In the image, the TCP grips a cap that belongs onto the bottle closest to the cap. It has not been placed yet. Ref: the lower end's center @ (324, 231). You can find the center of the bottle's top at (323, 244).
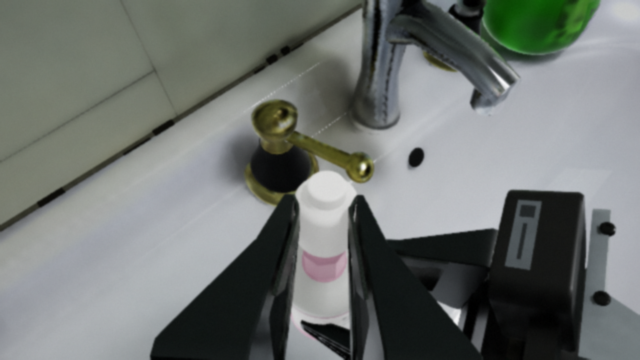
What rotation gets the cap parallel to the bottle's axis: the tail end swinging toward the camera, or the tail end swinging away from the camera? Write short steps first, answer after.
Lower end at (324, 231)
20 mm back along its center line: (326, 201)
If it were straight, that would be at (324, 210)
The difference has a component of 9.3 px away from the camera
At about 2.49 px/mm, that's 9.3 / 2.49 = 3.7 mm
Its tail end leans asin(3.7 / 20) = 11° that way, so its lower end points toward the camera
Answer: Toward
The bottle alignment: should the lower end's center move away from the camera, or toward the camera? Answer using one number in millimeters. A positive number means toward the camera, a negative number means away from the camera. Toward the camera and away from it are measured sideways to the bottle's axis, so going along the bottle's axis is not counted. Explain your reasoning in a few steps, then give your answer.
Lower end at (324, 231), bottle at (323, 244)
Gap along the axis ≈ 4.6 mm
Pushed straight on, it lands at (325, 236)
Its miss has a component of 8.6 px away from the camera
Scale that way ≈ 2.31 px/mm
Offset = 8.6 / 2.31 = 3.7 mm
Answer: 3.7
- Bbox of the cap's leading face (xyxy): [295, 208, 354, 257]
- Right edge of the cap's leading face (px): (354, 231)
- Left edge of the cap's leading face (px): (295, 231)
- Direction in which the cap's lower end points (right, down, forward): [-0.01, 0.64, 0.76]
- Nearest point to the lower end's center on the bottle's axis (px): (323, 240)
